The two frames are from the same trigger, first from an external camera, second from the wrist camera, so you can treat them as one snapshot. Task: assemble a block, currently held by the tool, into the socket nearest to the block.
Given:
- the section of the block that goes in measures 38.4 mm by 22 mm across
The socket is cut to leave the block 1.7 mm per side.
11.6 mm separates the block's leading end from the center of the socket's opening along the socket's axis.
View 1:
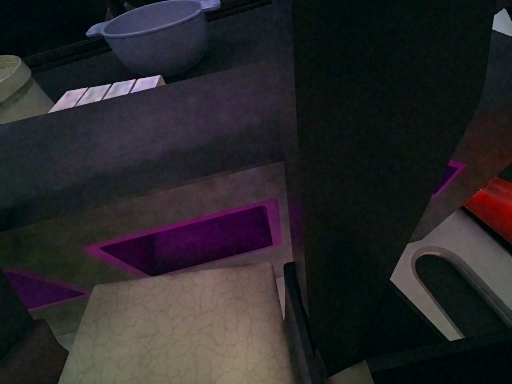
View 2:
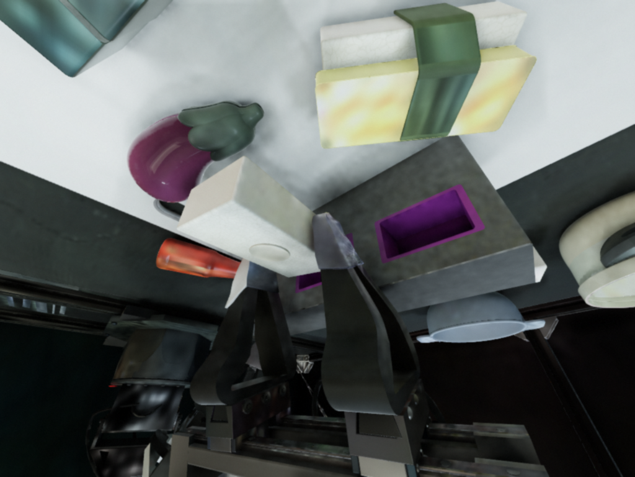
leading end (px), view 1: [196, 288]
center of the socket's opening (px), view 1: [200, 246]
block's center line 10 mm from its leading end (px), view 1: [193, 334]
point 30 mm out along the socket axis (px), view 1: [208, 380]
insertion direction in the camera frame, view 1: [-0.21, -0.77, 0.60]
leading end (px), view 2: [313, 256]
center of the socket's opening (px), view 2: [323, 263]
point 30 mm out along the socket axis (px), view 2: [291, 243]
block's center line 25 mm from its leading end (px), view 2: [286, 240]
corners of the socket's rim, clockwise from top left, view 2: [300, 257], [348, 236], [351, 271], [298, 289]
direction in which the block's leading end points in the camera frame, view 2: [0.57, 0.40, 0.72]
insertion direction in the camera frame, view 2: [0.63, 0.46, 0.63]
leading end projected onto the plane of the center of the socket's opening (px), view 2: [324, 264]
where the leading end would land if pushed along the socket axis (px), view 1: [194, 246]
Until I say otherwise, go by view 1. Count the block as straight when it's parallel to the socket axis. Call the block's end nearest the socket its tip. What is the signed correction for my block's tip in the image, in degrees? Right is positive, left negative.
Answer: -6°
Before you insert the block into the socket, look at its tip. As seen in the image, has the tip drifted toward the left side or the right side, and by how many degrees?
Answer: The right side, 6 degrees
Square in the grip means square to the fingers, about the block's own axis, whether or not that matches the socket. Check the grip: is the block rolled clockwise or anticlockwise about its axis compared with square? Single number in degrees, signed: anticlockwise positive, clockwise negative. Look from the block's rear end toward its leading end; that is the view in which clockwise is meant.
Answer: -7
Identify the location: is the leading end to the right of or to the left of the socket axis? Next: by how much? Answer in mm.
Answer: 1.5 mm left
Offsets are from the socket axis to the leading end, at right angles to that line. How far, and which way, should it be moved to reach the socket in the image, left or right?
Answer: 1.5 mm right
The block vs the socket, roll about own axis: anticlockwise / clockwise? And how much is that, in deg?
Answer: 7 degrees clockwise
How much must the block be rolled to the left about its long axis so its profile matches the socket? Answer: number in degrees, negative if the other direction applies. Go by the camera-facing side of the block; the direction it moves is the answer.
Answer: 7
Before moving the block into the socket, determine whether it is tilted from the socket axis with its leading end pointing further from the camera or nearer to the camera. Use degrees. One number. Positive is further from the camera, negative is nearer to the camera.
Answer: 4
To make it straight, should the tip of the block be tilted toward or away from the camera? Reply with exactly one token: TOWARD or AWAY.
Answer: TOWARD
